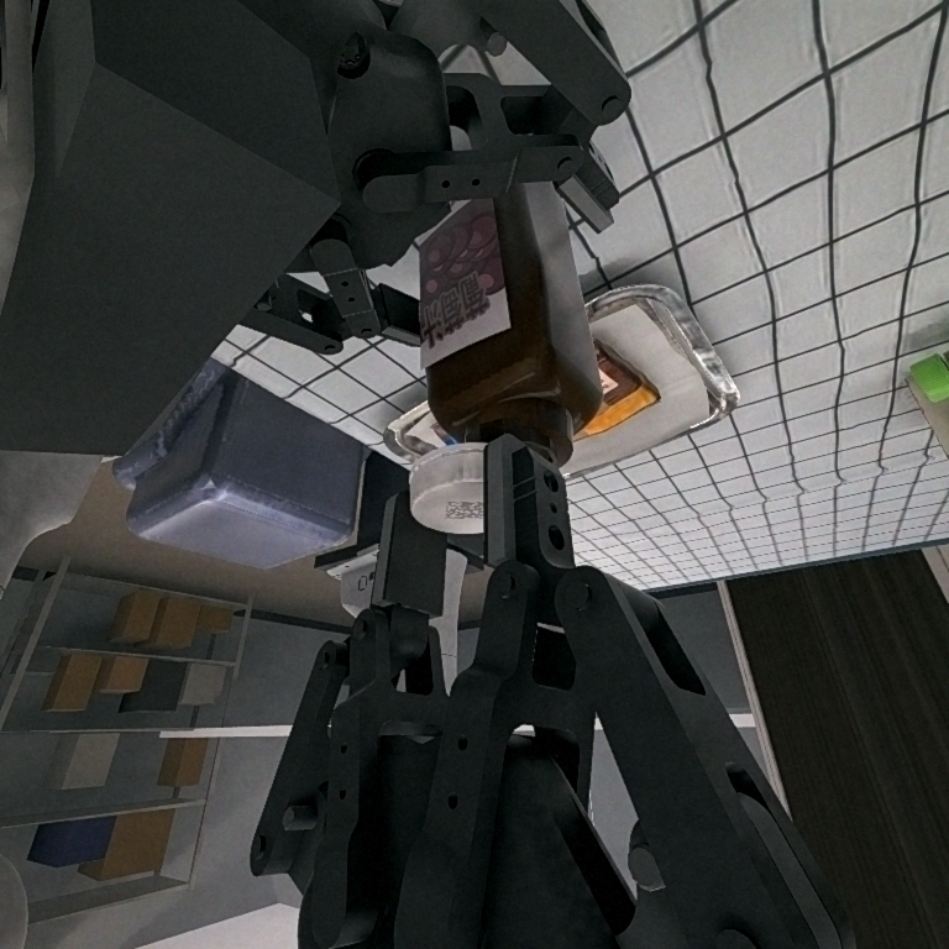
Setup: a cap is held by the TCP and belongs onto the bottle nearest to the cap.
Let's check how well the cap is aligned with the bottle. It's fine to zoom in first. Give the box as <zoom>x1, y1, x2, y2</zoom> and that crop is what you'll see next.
<zoom>270, 280, 630, 640</zoom>
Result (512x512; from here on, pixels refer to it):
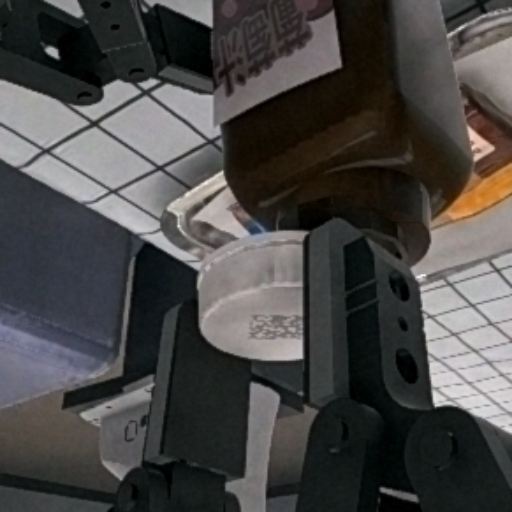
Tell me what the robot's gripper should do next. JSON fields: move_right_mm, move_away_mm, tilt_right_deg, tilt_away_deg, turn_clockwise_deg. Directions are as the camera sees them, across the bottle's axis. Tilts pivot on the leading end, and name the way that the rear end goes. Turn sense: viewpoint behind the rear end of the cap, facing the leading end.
{"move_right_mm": 13.7, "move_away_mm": 12.3, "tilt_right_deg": -2, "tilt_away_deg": 1, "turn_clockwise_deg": 0}
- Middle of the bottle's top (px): (341,263)
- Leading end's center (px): (284,277)
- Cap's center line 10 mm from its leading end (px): (286,316)
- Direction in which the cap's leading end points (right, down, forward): [-0.05, -0.87, 0.49]
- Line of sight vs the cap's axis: 61 degrees
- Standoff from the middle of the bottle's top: 10.1 mm
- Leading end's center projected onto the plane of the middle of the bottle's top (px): (283,239)
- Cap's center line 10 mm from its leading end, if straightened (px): (284,317)
